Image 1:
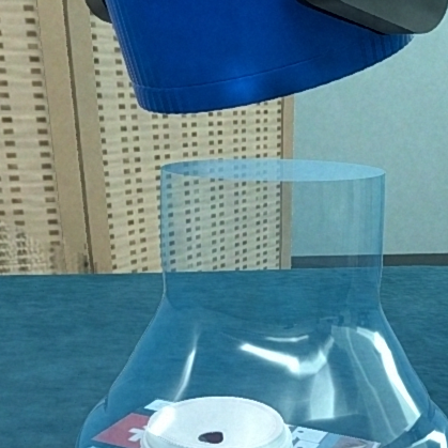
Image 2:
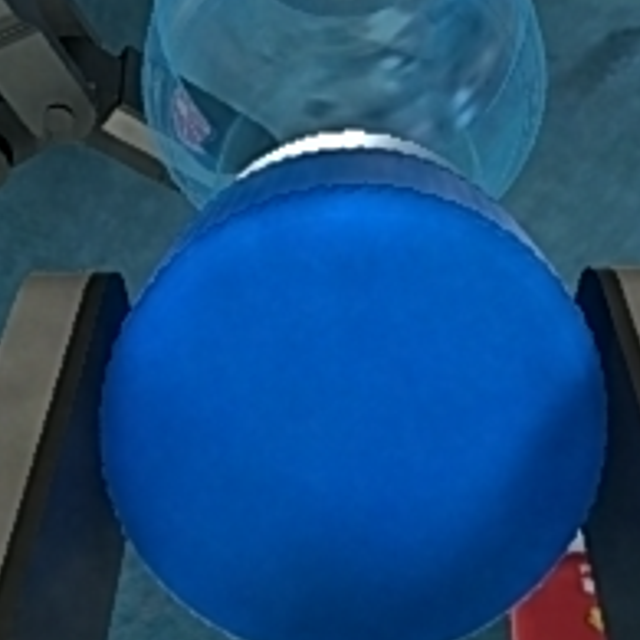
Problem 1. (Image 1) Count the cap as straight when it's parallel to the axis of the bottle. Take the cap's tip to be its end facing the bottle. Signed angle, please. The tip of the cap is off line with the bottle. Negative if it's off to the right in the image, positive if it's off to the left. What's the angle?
-14.5°
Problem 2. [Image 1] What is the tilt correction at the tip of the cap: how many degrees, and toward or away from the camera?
12.5° toward the camera
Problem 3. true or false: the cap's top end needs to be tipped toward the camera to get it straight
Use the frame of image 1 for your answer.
false
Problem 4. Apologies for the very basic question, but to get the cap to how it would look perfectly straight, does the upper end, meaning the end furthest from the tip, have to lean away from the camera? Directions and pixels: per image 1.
Yes
